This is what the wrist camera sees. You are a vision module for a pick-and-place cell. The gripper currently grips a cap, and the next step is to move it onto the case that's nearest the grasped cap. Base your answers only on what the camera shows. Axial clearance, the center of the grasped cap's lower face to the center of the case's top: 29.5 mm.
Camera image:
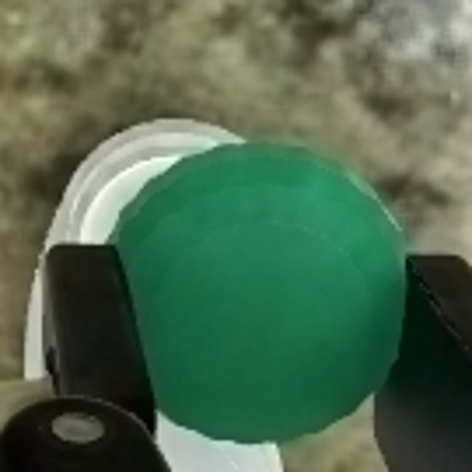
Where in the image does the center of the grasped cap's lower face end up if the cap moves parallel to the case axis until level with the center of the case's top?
[232, 214]
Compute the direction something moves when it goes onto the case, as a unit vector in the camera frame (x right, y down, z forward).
[0.14, -0.26, 0.96]
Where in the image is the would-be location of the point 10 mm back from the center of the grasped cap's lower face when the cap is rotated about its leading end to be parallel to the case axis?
[257, 312]
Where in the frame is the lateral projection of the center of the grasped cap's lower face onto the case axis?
[183, 324]
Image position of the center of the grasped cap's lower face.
[249, 283]
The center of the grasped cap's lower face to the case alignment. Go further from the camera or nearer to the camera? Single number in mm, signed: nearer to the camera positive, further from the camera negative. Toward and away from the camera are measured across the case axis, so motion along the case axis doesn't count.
-3
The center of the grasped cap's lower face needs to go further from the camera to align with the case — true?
yes
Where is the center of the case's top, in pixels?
[175, 250]
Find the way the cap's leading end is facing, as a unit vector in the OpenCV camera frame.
[0.10, -0.36, 0.93]
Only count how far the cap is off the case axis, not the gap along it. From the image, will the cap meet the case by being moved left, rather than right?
Yes
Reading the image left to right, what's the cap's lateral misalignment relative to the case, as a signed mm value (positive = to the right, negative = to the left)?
+8 mm
